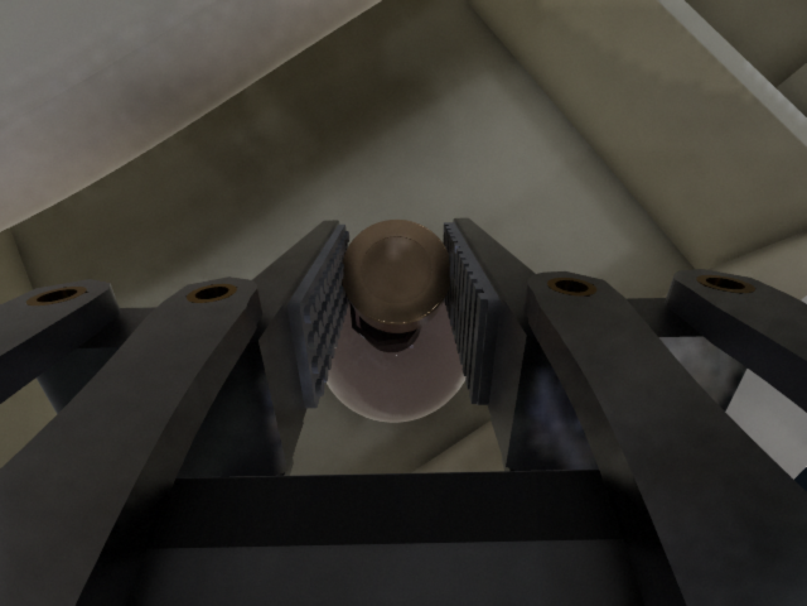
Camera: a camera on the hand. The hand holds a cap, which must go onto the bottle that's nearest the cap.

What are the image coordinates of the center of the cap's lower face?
(397, 285)
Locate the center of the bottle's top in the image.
(387, 307)
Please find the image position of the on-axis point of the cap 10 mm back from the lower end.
(396, 274)
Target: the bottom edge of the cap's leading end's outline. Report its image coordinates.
(397, 333)
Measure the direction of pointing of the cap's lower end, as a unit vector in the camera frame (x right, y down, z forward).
[0.00, 0.24, 0.97]
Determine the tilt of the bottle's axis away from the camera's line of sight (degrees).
13°
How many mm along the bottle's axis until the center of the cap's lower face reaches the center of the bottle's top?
Can't tell exactly from nearly end-on: about 0 to 10 mm. A look from the side would help.
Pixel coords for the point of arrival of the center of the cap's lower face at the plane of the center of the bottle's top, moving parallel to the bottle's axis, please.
(397, 286)
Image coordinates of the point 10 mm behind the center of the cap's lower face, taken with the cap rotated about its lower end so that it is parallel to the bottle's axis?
(396, 275)
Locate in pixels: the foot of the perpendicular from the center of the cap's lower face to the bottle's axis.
(386, 306)
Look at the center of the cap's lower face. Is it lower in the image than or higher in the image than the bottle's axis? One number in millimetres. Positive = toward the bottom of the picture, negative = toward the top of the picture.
-7
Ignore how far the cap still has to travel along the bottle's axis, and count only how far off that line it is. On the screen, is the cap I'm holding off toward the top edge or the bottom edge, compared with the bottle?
top
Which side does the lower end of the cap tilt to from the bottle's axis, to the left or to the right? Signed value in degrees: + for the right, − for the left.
-1
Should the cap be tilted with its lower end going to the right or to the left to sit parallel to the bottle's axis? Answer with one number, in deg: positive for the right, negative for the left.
1
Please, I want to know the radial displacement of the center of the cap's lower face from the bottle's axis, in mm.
7 mm
